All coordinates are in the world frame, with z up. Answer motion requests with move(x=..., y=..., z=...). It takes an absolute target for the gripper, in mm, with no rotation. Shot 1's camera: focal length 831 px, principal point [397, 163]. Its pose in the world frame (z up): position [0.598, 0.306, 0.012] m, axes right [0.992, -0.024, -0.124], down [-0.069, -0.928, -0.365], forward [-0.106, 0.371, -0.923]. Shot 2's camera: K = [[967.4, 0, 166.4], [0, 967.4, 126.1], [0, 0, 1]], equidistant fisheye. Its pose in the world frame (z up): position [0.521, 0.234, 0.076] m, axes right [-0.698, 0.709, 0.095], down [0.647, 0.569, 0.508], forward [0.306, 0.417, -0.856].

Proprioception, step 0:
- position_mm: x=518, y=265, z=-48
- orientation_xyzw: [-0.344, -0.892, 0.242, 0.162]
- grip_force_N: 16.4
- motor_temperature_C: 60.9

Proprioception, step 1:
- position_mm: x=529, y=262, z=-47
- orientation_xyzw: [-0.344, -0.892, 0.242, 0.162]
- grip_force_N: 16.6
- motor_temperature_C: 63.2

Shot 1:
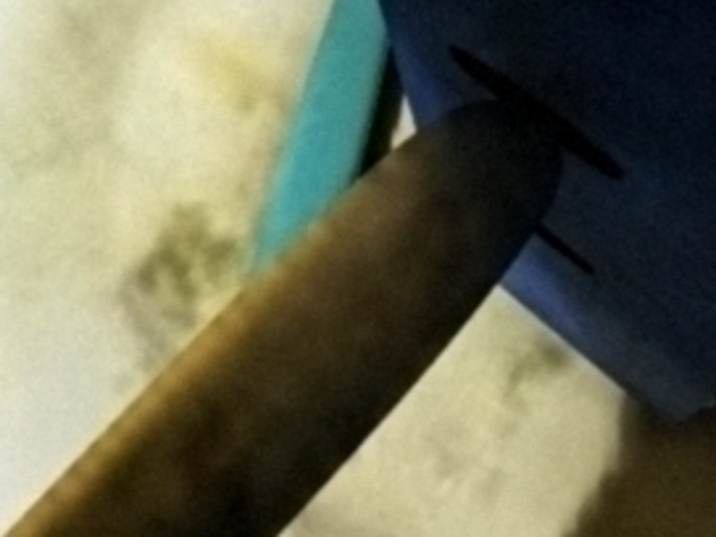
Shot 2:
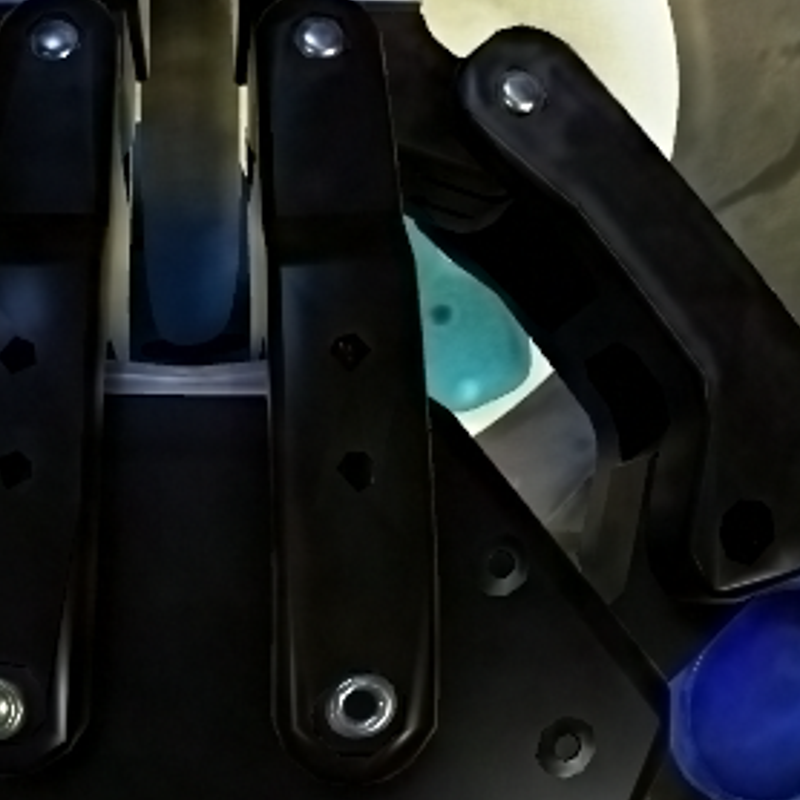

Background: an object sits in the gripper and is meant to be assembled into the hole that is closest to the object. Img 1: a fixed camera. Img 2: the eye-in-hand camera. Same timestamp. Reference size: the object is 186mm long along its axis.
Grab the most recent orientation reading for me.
[-0.344, -0.892, 0.242, 0.162]
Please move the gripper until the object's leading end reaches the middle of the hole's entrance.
move(x=529, y=263, z=-47)
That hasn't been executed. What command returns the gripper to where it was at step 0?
move(x=518, y=265, z=-48)
